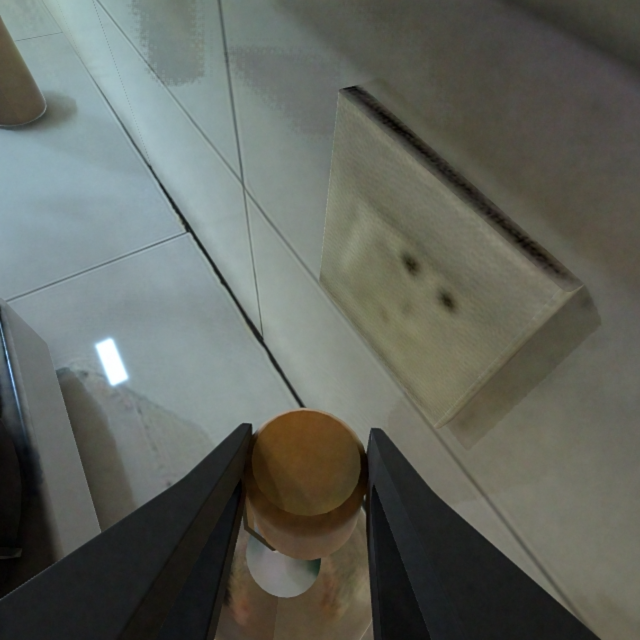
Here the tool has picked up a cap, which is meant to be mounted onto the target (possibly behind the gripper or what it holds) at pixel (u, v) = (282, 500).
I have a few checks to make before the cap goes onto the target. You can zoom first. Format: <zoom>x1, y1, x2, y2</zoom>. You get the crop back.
<zoom>150, 390, 400, 640</zoom>
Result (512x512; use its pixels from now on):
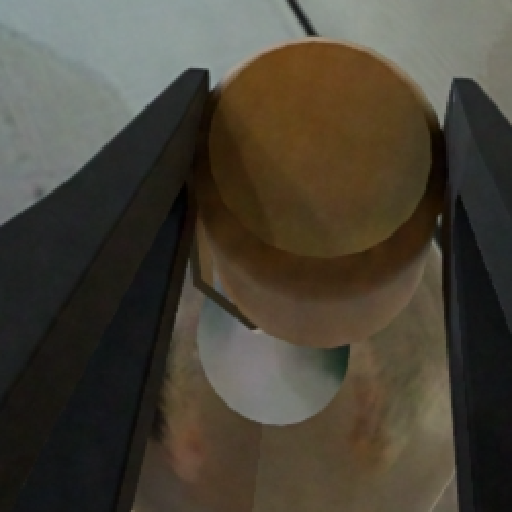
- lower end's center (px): (319, 223)
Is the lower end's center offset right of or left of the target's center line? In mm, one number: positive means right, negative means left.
+7
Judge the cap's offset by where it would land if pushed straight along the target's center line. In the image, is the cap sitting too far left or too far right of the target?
Right
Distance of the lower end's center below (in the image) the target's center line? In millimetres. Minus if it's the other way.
0
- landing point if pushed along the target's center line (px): (318, 227)
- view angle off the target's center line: 7 deg
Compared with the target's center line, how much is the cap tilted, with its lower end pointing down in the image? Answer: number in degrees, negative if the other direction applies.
+13
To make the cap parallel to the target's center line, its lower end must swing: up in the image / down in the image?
up
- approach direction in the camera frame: [-0.06, 0.53, 0.85]
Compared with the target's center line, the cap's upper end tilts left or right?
right
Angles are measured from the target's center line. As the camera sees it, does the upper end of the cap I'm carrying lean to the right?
Yes
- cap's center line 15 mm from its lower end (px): (326, 183)
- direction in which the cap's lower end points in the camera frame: [-0.09, 0.70, 0.71]
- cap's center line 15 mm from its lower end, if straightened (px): (322, 208)
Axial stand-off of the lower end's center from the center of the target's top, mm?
Hard to tell when looking along the axis: probably 0 to 12 mm. A look from the side would help.
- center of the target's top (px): (272, 226)
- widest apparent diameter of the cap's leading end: 229 px
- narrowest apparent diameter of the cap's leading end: 219 px
